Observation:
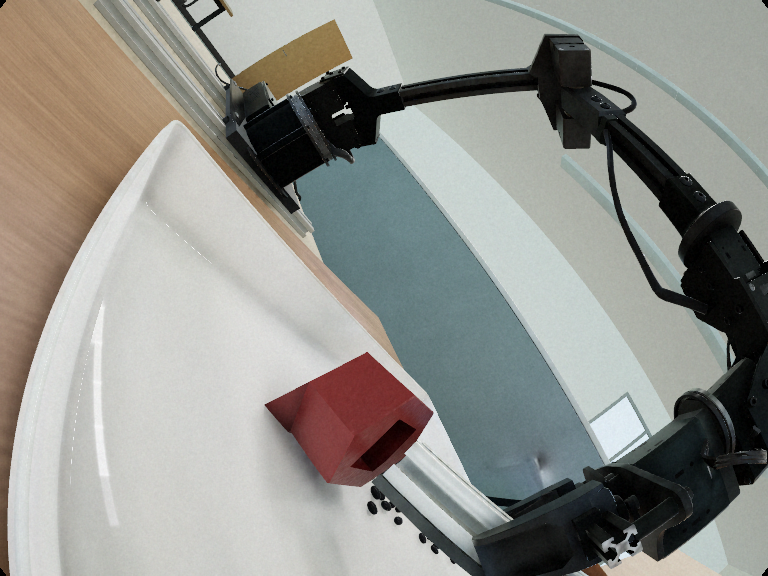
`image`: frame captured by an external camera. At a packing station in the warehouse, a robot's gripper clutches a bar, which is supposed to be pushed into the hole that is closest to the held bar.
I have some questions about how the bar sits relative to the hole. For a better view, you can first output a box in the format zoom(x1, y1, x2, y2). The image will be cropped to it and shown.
zoom(290, 336, 530, 576)
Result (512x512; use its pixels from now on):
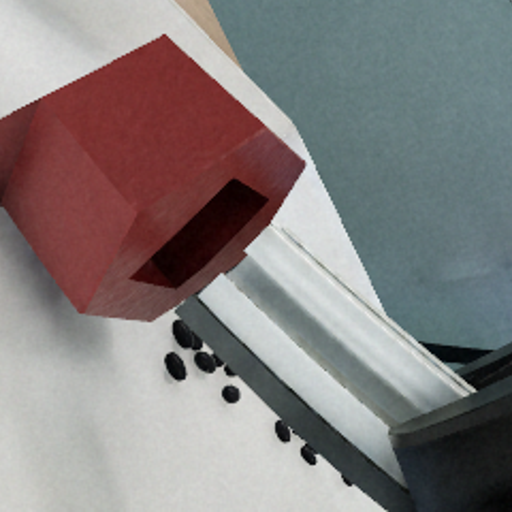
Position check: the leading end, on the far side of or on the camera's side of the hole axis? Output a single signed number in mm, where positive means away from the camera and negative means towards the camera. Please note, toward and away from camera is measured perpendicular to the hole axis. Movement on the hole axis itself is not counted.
+2
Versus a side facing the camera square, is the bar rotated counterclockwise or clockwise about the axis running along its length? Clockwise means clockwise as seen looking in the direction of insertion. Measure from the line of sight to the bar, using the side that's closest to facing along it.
Counterclockwise
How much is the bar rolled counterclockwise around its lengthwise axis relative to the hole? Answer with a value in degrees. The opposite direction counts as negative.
+1
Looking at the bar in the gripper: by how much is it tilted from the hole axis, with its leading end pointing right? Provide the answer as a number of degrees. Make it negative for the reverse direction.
-1
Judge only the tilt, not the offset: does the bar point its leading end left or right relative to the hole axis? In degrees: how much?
1° left
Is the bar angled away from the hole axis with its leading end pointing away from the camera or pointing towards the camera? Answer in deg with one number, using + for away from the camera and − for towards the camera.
-8
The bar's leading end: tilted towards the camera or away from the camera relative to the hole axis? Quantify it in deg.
8° towards
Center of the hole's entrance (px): x=203, y=238
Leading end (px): x=233, y=267
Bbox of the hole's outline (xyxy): [127, 175, 270, 290]
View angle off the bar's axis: 80°
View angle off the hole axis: 68°
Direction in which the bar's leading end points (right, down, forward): [-0.67, -0.51, 0.54]
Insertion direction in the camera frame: [-0.62, -0.43, 0.65]
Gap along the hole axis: 8 mm
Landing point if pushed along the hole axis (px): x=207, y=240
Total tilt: 8°
